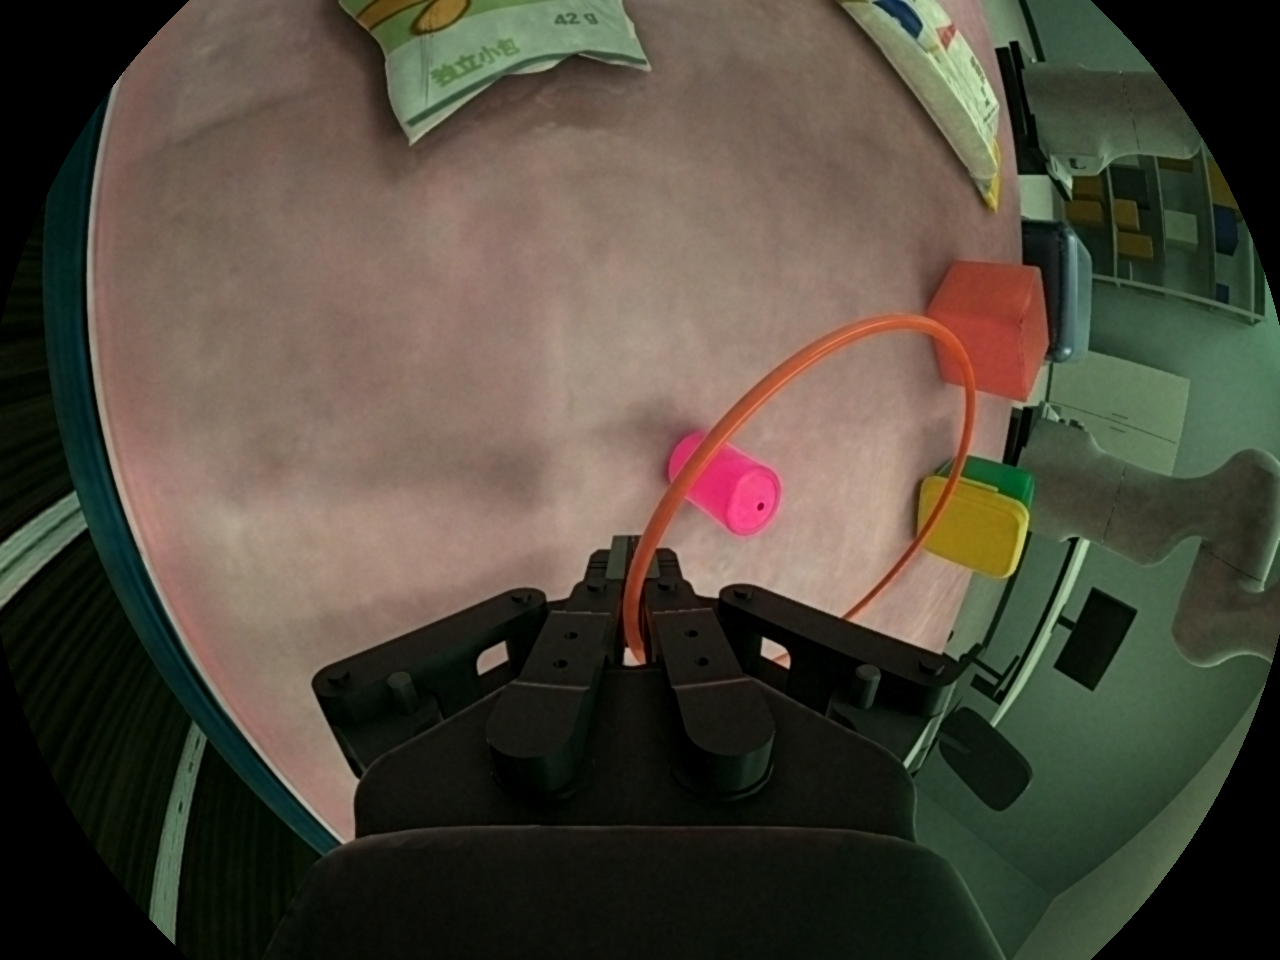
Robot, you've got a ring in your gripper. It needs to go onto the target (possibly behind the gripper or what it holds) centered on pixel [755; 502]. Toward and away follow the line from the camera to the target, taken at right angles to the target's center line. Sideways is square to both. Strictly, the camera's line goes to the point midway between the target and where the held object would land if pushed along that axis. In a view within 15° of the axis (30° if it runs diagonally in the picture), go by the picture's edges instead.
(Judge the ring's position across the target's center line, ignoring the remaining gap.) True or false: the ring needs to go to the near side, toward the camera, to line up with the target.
True

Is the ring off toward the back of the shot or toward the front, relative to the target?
Toward the back

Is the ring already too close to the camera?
No

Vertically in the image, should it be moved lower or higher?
Lower

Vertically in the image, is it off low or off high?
High

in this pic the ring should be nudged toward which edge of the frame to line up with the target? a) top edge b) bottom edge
b

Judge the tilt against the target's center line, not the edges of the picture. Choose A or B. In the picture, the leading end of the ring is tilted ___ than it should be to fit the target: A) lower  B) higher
B

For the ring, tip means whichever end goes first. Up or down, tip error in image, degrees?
Up 14°

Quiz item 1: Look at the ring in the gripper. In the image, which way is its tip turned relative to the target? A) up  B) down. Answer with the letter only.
A
